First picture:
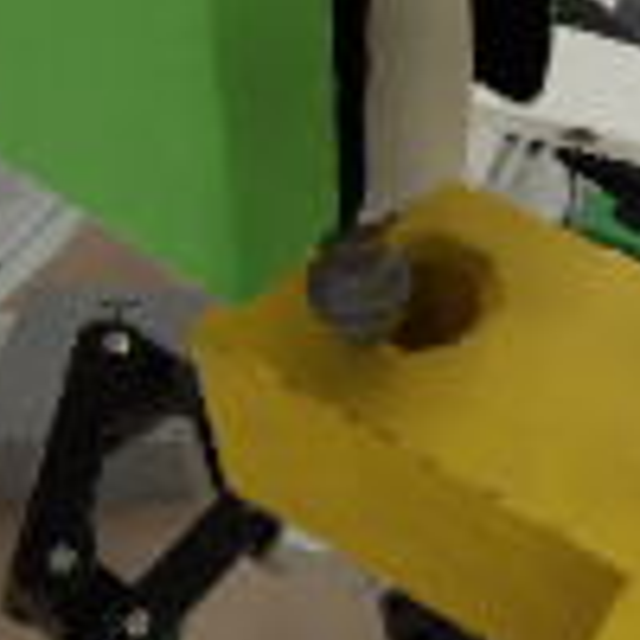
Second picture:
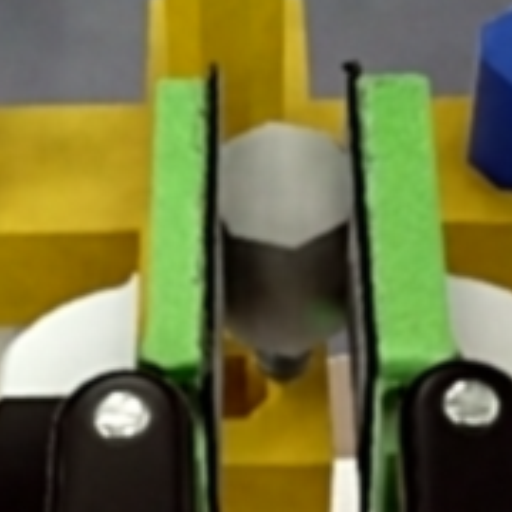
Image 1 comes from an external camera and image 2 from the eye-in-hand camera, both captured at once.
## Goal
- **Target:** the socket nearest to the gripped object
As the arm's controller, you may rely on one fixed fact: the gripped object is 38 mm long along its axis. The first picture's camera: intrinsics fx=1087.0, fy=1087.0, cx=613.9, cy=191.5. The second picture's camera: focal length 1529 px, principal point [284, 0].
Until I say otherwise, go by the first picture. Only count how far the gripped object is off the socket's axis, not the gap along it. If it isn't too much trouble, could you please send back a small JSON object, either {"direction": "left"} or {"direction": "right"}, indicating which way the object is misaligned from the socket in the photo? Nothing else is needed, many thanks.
{"direction": "left"}
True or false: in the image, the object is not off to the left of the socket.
False
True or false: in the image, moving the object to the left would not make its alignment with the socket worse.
False
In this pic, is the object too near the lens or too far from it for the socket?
Too near
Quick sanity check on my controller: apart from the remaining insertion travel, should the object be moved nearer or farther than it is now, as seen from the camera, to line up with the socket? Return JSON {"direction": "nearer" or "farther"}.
{"direction": "farther"}
